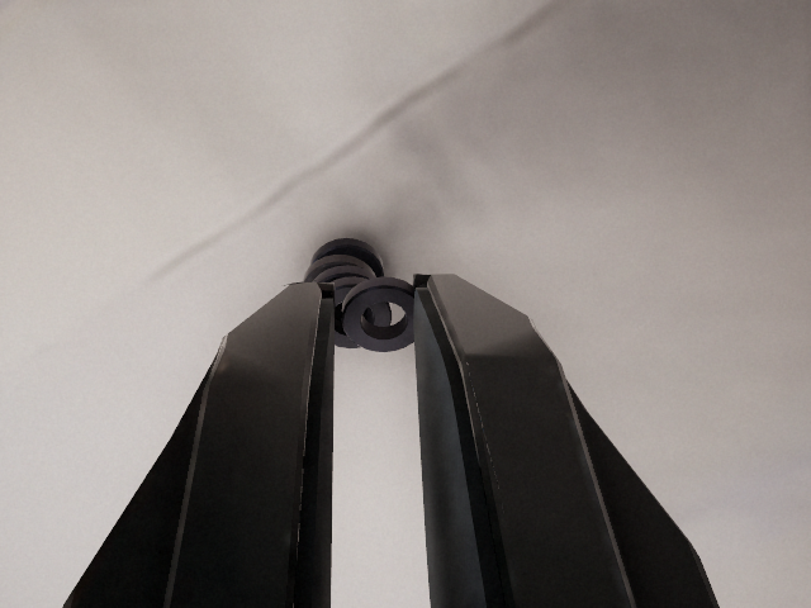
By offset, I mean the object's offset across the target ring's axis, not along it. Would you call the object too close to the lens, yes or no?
Yes

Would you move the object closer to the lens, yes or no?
No

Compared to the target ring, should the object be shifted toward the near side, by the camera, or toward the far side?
Toward the far side, 3.4 mm.

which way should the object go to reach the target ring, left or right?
left
